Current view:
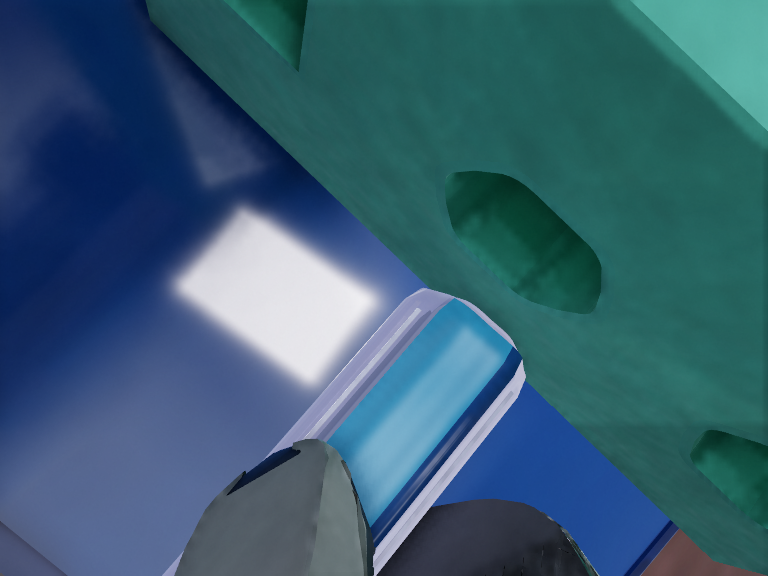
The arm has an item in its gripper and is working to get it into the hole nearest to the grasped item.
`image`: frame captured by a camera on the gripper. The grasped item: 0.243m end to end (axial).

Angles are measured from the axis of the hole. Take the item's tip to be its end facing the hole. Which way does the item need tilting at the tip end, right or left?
Right

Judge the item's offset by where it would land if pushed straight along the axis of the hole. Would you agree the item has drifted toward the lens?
No

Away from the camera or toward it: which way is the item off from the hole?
away

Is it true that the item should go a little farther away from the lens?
No

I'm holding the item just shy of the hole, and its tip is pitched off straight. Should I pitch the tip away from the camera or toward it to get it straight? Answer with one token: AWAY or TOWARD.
AWAY

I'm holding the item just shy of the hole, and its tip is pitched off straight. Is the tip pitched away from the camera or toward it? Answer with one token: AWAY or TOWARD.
TOWARD
